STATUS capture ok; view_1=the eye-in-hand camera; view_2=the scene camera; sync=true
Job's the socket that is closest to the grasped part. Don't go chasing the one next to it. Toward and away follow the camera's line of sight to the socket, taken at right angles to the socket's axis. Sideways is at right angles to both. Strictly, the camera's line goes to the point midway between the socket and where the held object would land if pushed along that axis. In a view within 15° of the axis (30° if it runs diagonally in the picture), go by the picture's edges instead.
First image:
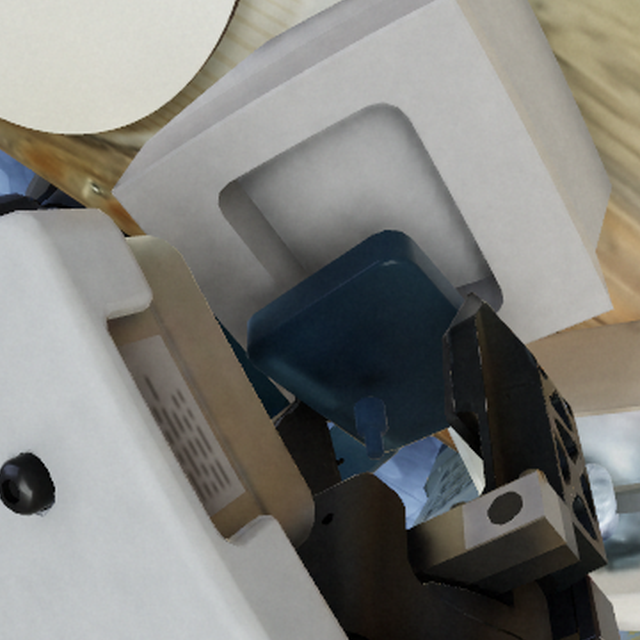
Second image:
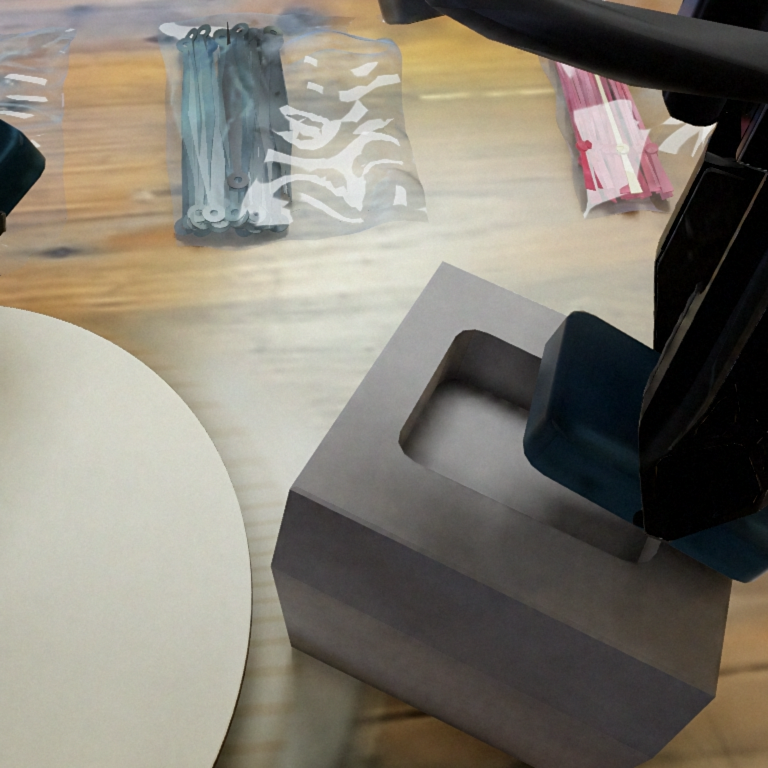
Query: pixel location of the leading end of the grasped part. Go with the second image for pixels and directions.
(651, 457)
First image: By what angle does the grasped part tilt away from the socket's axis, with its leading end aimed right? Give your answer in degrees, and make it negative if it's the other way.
-10
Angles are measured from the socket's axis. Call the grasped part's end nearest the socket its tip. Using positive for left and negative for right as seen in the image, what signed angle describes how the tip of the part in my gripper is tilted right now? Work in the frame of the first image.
10°
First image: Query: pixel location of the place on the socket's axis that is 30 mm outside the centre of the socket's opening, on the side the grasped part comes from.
(359, 324)
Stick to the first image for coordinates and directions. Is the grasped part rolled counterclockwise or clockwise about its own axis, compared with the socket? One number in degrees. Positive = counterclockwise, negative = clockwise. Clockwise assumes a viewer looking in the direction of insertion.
6
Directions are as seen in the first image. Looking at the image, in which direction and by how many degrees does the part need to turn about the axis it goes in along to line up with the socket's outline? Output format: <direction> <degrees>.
clockwise 6
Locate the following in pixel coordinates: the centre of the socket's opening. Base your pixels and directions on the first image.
(368, 250)
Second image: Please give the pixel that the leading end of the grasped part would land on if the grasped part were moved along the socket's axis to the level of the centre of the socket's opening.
(630, 489)
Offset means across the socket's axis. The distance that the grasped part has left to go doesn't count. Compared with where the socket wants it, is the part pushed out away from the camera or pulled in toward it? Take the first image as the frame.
Pushed out
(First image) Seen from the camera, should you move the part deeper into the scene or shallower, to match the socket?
Shallower
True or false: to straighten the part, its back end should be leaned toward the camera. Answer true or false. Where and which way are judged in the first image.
true
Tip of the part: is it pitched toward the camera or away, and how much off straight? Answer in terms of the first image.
Toward, 7°
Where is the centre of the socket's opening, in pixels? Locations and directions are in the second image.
(555, 438)
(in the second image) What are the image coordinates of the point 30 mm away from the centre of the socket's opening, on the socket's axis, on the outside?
(605, 346)
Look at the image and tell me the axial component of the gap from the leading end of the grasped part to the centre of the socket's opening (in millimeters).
11
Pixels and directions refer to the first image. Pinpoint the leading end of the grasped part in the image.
(388, 342)
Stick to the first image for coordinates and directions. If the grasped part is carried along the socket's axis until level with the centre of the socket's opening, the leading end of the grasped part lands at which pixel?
(390, 314)
